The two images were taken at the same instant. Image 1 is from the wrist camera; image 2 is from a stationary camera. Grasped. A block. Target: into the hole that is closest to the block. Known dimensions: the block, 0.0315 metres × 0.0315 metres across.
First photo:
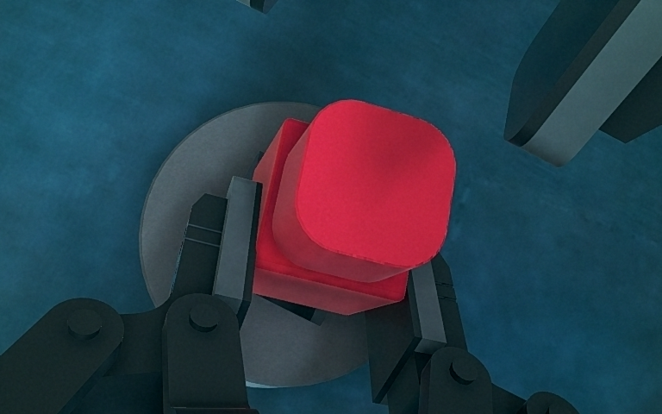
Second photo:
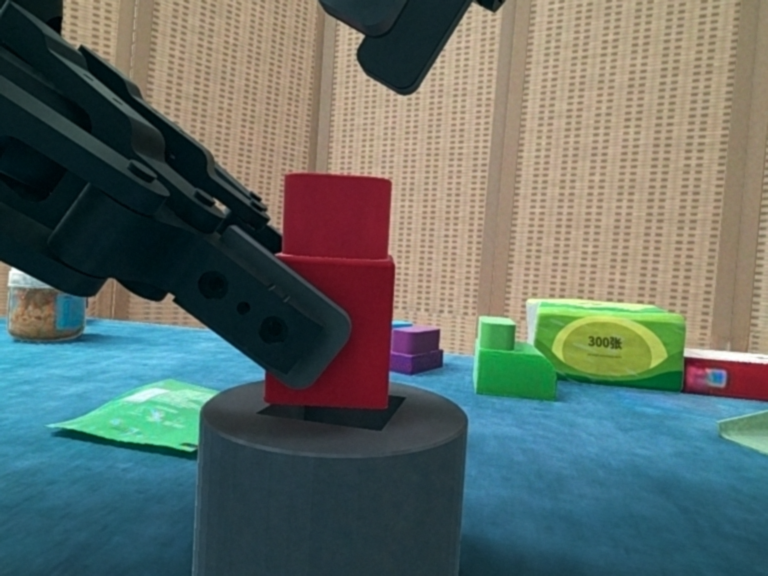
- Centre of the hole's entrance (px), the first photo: (289, 236)
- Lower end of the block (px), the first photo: (302, 240)
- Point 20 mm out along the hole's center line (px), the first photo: (299, 218)
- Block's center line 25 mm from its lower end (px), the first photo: (329, 220)
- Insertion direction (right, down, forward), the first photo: [-0.18, 0.25, 0.95]
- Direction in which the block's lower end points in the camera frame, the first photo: [-0.27, 0.22, 0.94]
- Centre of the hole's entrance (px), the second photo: (337, 404)
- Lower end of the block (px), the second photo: (331, 385)
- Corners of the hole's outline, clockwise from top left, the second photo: (254, 413), (305, 384), (406, 397), (381, 431)
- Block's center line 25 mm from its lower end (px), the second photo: (335, 299)
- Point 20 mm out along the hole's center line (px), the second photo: (341, 336)
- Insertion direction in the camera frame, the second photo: [-0.06, 1.00, 0.03]
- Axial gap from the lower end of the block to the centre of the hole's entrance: 6.2 mm
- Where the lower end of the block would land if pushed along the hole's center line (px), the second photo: (330, 407)
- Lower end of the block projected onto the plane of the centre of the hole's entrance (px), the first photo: (299, 245)
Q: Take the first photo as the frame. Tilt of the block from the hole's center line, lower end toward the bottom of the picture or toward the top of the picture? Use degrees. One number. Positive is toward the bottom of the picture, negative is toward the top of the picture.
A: -1
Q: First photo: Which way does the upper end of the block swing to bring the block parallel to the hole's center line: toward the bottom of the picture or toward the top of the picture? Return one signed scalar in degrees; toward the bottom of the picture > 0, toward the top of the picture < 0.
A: -1
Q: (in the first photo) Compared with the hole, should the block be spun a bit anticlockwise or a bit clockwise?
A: clockwise
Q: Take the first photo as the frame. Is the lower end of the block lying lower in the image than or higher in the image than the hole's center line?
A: Lower
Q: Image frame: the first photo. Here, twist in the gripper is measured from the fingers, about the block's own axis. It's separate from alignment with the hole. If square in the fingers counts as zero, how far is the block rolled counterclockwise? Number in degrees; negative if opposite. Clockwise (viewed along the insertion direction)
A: -1
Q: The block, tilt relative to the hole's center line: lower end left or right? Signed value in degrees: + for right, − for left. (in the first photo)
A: -5
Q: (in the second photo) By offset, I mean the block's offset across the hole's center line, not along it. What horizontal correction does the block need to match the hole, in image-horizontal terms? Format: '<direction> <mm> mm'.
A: right 2.0 mm
